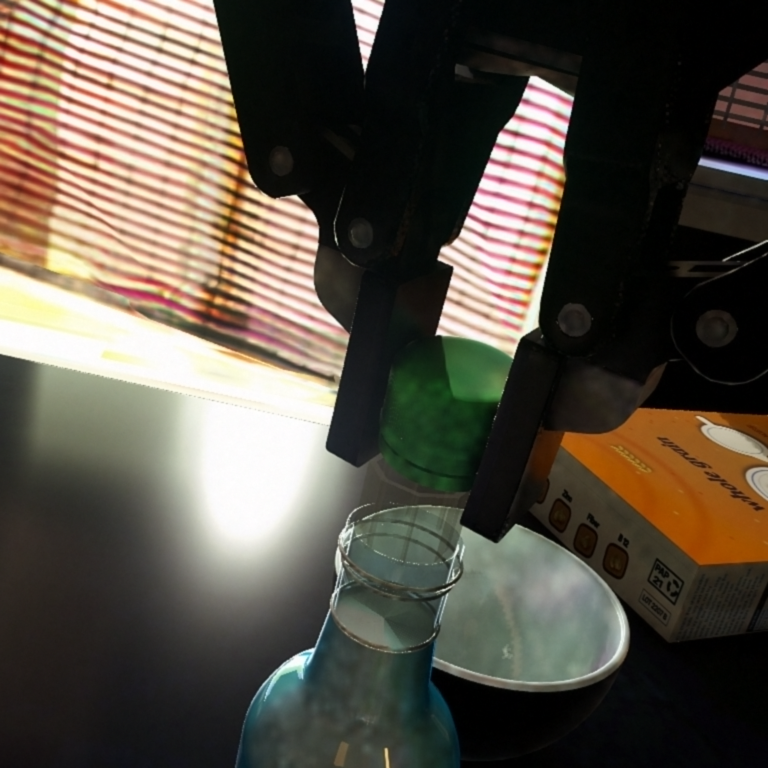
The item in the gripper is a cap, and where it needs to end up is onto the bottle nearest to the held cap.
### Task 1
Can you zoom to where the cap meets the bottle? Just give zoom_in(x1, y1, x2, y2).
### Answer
zoom_in(310, 330, 530, 550)
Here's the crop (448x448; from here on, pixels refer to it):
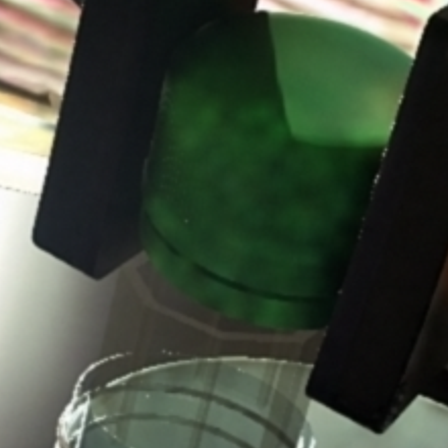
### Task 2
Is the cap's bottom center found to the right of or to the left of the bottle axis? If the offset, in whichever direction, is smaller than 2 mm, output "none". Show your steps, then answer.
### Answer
Bottom at (269, 243), bottle at (227, 290)
Gap along the axis ≈ 5.6 mm
Pushed straight on, it lands at (255, 296)
Its miss has a component of 29.3 px to the right
Scale that way ≈ 10.56 px/mm
Offset = 29.3 / 10.56 = 2.8 mm
So: Right
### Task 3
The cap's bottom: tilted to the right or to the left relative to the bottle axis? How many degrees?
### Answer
1 deg right
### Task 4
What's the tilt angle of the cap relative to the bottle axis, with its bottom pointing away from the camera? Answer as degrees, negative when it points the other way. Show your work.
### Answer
If it were straight, the cap would be seen about 68° from end-on
It's seen about 54° from end-on
Its tail end leans 68 - 54 = 14° nearer to the camera, so its bottom points further from the camera
So: 14
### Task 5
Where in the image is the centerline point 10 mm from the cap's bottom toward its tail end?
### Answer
(291, 156)
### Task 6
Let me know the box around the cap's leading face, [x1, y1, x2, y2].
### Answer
[138, 167, 399, 331]
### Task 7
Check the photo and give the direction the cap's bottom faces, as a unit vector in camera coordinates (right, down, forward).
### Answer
[-0.16, 0.84, 0.53]
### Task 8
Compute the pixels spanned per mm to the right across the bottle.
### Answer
10.6
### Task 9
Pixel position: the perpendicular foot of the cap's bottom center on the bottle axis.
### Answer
(240, 237)
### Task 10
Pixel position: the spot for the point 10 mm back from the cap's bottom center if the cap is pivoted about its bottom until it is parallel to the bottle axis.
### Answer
(295, 146)
